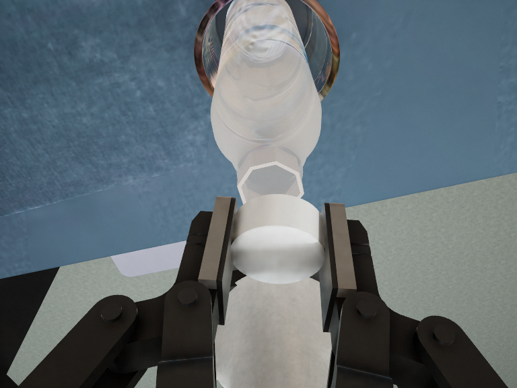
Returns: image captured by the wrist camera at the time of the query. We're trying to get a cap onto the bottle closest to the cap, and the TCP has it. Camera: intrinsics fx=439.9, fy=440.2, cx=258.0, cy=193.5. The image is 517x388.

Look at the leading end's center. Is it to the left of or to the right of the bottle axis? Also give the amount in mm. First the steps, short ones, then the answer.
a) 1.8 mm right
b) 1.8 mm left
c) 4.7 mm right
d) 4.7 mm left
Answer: Leading end at (278, 225), bottle at (270, 190)
Gap along the axis ≈ 18.7 mm
Pushed straight on, it lands at (275, 193)
Its miss has a component of 4.7 px to the right
Scale that way ≈ 2.68 px/mm
Offset = 4.7 / 2.68 = 1.8 mm
=> a
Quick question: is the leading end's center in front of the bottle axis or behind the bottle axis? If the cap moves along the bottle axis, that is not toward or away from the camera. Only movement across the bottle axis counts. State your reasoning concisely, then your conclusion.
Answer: Leading end at (278, 225), bottle at (270, 190)
Gap along the axis ≈ 18.7 mm
Pushed straight on, it lands at (275, 193)
Its miss has a component of 4.1 px away from the viewer
Scale that way ≈ 2.2 px/mm
Offset = 4.1 / 2.2 = 1.9 mm
=> behind
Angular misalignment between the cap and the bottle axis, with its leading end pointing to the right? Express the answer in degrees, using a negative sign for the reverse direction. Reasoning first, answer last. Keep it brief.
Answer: Leading end at (278, 225)
10 mm back along its center line: (277, 249)
If it were straight, that would be at (280, 245)
The difference has a component of 2.9 px to the left
At about 3.11 px/mm, that's 2.9 / 3.11 = 0.9 mm
Its back end leans asin(0.9 / 10) = 5° that way, so its leading end points to the right
=> 5
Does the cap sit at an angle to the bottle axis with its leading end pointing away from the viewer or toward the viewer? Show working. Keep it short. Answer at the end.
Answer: Leading end at (278, 225)
10 mm back along its center line: (277, 249)
If it were straight, that would be at (280, 245)
The difference has a component of 4.0 px away from the viewer
At about 2.32 px/mm, that's 4.0 / 2.32 = 1.7 mm
Its back end leans asin(1.7 / 10) = 10° that way, so its leading end points toward the viewer
=> toward
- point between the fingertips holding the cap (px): (278, 231)
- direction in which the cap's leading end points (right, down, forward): [0.07, -0.71, 0.70]
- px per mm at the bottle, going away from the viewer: 2.2
